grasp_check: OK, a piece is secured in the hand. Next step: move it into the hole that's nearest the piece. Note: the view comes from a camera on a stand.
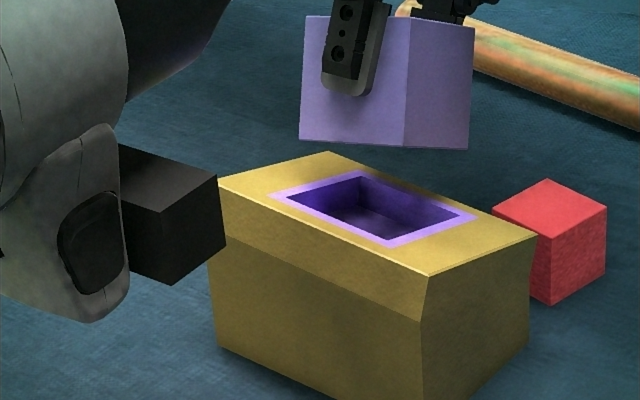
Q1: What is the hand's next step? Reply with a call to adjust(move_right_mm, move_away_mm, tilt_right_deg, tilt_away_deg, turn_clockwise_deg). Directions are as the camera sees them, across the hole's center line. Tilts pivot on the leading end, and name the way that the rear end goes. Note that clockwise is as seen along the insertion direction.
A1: adjust(0.3, -18.6, 7, -17, 1)
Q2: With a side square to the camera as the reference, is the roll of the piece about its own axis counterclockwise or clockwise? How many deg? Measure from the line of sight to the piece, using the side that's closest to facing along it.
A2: clockwise, 33 deg
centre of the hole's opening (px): (373, 206)
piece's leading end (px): (383, 145)
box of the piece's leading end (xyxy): [297, 140, 468, 150]
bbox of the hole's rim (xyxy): [284, 175, 460, 240]
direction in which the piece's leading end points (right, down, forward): [-0.06, 1.00, 0.05]
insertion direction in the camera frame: [-0.15, 0.93, 0.34]
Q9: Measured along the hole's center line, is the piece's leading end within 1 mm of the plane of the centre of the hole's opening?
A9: no
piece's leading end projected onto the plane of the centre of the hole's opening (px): (375, 191)
